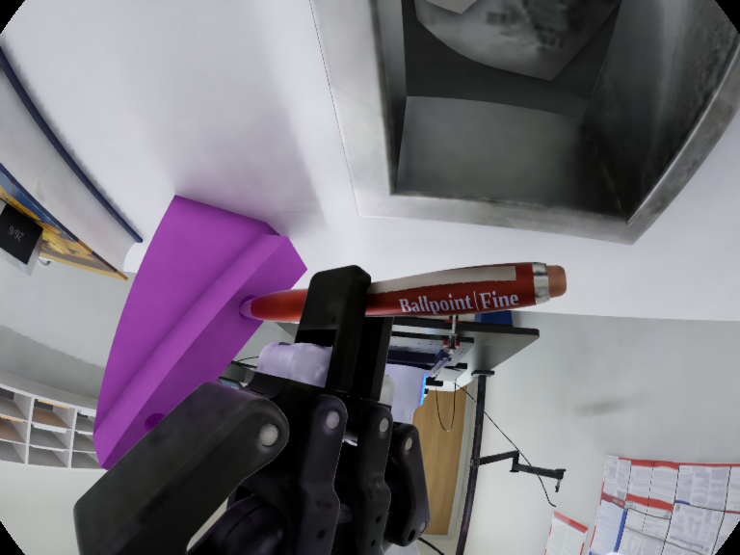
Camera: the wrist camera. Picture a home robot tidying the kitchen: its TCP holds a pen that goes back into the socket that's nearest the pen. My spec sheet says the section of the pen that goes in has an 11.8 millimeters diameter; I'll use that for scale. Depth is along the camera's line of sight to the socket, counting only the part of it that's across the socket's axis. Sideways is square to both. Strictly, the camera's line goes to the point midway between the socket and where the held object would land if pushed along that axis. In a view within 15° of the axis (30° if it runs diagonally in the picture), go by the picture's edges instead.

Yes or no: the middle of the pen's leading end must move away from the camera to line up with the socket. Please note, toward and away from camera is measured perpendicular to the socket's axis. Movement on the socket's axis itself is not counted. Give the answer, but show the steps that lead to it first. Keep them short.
Leading end at x=241, y=309, socket at x=250, y=308
Gap along the axis ≈ 1.7 mm
Pushed straight in, it lands at x=240, y=308
Its miss has a component of 9.4 px towards the camera
Scale that way ≈ 1.64 px/mm
Offset = 9.4 / 1.64 = 5.7 mm
Answer: Yes
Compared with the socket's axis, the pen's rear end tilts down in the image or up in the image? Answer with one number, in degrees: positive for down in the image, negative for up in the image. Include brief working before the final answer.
Leading end at x=241, y=309
50 mm back along its center line: x=312, y=305
If it were straight, that would be at x=308, y=339
The difference has a component of 33.3 px up in the image
At about 2.66 px/mm, that's 33.3 / 2.66 = 12.5 mm
Its rear end leans asin(12.5 / 50) = 14° that way, so its leading end points down in the image
Answer: -14
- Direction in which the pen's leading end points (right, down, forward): [-0.82, 0.11, 0.56]
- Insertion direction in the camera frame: [-0.80, -0.15, 0.59]
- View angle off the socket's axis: 34°
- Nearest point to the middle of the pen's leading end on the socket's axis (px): x=252, y=309
